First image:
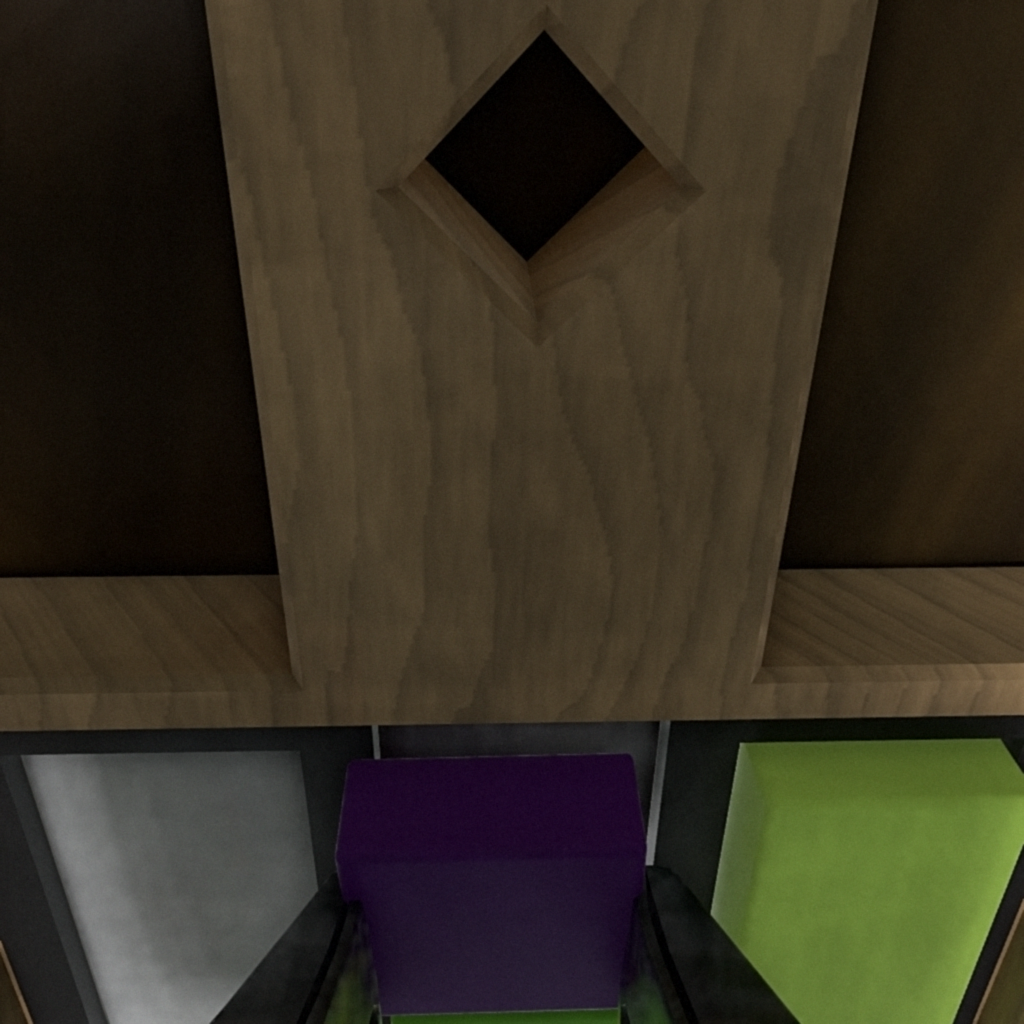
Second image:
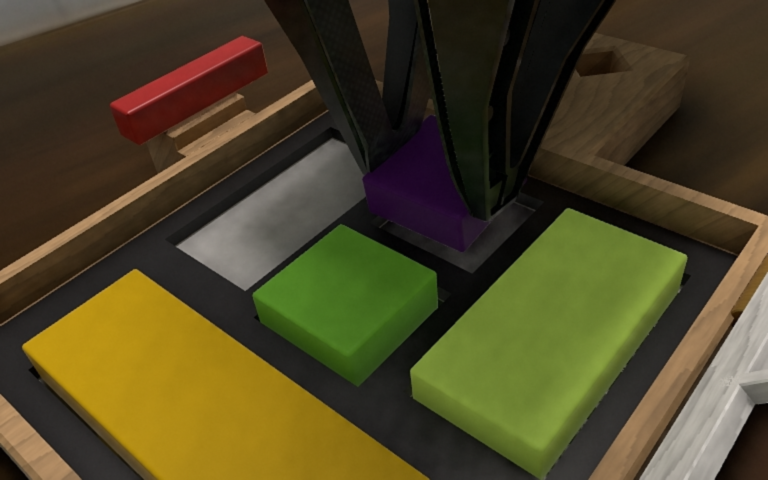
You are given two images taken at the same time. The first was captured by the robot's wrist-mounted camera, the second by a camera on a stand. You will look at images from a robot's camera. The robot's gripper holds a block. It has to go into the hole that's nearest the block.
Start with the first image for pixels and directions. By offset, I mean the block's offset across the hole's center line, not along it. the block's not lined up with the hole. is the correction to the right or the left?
to the right

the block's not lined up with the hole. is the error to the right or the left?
to the left

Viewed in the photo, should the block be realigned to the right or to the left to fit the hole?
Right

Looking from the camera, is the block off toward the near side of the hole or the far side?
Near side

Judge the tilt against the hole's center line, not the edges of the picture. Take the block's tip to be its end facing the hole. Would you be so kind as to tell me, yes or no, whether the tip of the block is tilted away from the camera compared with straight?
No

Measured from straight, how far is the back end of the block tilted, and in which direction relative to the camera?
6°, away from the camera
